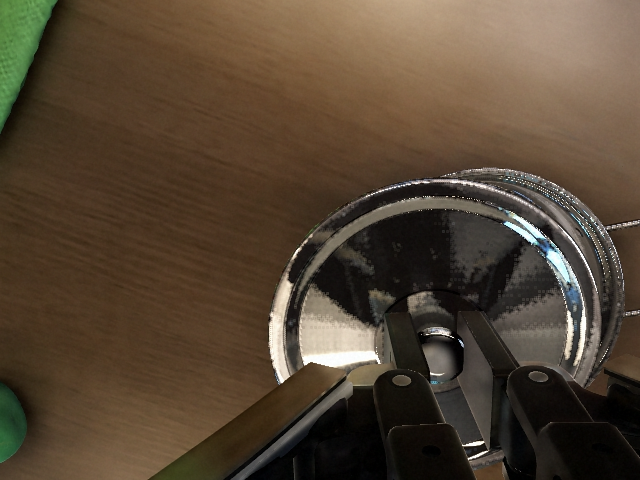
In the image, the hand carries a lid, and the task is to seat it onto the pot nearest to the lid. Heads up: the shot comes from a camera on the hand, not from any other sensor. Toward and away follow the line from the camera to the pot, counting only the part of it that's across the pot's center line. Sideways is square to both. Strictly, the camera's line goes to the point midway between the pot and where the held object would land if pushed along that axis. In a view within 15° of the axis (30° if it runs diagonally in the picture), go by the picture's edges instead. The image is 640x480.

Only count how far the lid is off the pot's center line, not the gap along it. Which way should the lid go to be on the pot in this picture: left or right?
right
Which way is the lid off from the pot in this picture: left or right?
left
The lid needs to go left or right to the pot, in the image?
Right
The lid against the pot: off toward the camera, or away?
toward the camera
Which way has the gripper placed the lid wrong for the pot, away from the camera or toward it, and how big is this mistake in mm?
Toward the camera, 12.7 mm.
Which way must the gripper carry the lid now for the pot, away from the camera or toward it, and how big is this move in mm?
Away from the camera, 12.7 mm.
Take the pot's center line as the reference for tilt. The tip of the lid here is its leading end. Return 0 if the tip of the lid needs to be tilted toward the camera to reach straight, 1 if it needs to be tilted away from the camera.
1
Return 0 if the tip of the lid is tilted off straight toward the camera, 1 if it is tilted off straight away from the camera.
0
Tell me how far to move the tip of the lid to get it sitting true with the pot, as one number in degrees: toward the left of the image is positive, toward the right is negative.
4°
